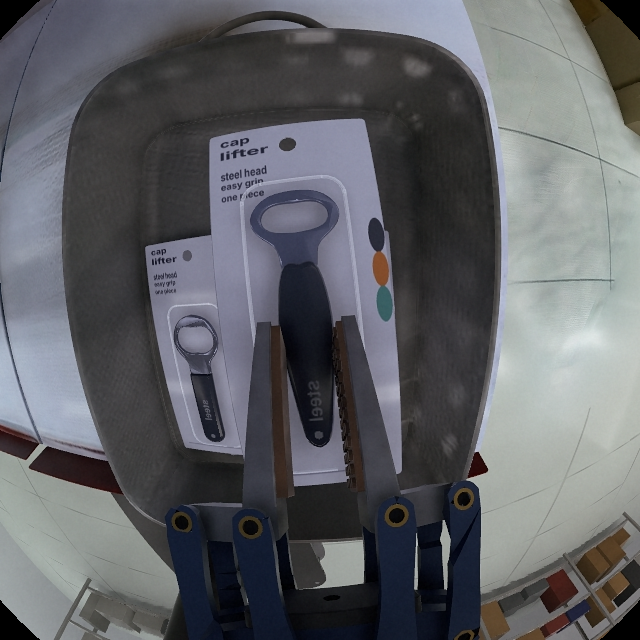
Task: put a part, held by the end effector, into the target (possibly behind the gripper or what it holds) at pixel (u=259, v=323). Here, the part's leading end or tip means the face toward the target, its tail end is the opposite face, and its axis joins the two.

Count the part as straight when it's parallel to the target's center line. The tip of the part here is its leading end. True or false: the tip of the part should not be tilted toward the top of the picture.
False

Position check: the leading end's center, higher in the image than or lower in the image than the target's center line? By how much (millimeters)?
10.3 mm higher

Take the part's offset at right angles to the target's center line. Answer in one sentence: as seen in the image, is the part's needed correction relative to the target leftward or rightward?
Its needed correction is leftward.

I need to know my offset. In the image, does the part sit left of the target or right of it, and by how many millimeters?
Right of it, 20.3 mm

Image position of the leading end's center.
(304, 304)

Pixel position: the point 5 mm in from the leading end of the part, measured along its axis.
(303, 304)

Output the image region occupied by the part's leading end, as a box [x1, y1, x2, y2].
[210, 119, 401, 486]

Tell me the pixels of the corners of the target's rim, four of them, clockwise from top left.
(84, 87), (468, 53), (446, 523), (140, 520)

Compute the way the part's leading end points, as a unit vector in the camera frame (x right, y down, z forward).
[-0.01, -0.06, 1.00]

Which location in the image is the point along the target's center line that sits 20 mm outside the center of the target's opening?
(250, 334)

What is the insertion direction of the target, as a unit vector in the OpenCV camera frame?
[-0.03, -0.20, 0.98]

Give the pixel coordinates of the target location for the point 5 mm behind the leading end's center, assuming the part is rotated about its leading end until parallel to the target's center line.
(303, 306)

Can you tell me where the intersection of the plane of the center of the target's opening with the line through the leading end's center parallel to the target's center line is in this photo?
(305, 299)
